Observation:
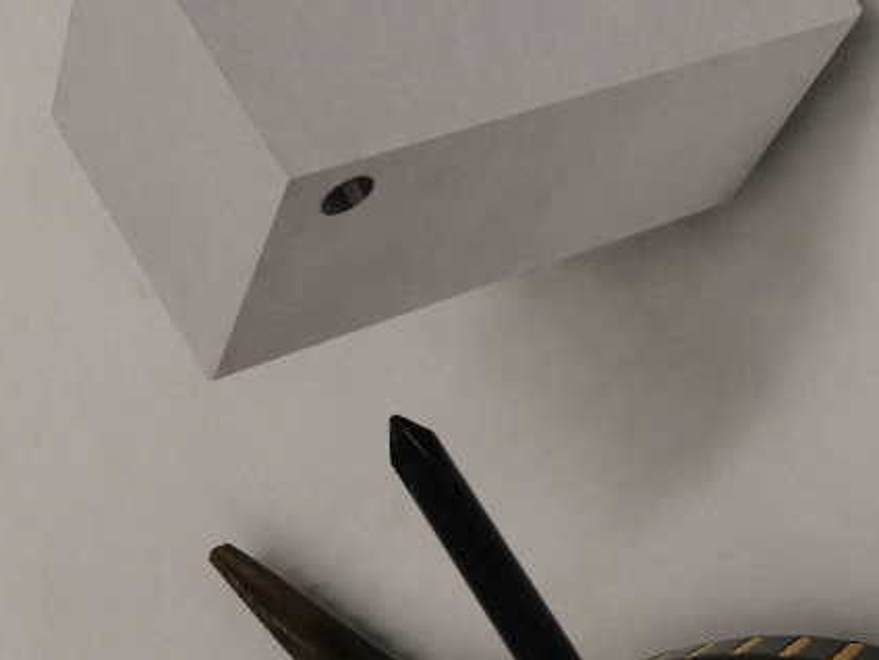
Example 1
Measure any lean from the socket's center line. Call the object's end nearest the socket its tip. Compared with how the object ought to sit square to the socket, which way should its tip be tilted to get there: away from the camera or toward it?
Toward it
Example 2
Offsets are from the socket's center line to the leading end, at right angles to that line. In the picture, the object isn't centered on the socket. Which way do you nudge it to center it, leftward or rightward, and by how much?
Rightward, 7 mm
